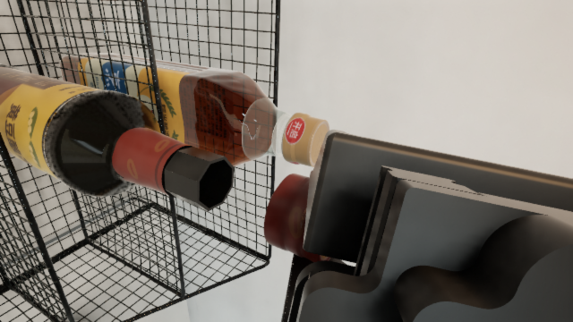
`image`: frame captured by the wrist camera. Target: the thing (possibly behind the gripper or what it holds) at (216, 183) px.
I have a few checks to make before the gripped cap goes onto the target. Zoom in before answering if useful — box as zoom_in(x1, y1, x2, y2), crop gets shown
zoom_in(170, 130, 330, 290)
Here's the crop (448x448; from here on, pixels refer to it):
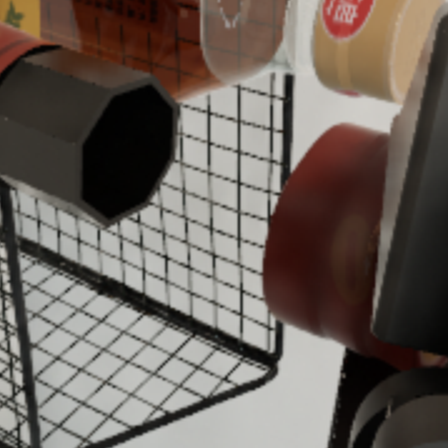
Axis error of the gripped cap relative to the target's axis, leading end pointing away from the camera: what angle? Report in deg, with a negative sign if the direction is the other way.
1
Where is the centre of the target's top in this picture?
x=130, y=151
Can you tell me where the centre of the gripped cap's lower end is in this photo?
x=312, y=218
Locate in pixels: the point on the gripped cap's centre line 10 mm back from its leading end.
x=370, y=240
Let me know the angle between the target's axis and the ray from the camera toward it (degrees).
53 degrees
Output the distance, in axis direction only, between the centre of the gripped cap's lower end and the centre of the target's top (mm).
35 mm
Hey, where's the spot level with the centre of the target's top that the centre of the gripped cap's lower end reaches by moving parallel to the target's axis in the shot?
x=138, y=155
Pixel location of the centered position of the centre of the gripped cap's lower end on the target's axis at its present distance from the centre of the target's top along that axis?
x=307, y=215
